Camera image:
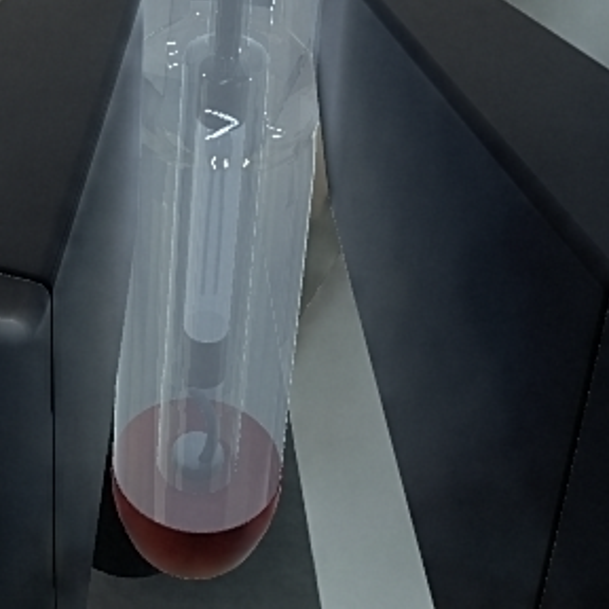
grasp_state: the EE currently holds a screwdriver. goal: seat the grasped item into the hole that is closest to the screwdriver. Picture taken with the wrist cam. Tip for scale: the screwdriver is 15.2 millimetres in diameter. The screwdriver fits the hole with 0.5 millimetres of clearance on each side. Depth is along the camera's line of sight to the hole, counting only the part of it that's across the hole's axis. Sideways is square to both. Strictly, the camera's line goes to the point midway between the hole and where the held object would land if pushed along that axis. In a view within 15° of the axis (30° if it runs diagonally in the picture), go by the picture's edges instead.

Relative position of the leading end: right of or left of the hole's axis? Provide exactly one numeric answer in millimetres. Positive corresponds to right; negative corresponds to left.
7.1
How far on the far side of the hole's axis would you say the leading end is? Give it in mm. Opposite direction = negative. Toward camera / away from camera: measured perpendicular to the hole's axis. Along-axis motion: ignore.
-9.2
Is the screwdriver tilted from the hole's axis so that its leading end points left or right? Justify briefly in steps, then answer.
Leading end at [192, 527]
50 mm back along its center line: [224, 77]
If it were straight, that would be at [427, 154]
The difference has a component of 213.3 px left
At about 13.68 px/mm, that's 213.3 / 13.68 = 15.6 mm
Its rear end leans asin(15.6 / 50) = 18° that way, so its leading end points right
Answer: right
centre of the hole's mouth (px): [119, 502]
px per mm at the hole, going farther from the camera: 8.1
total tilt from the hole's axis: 18°
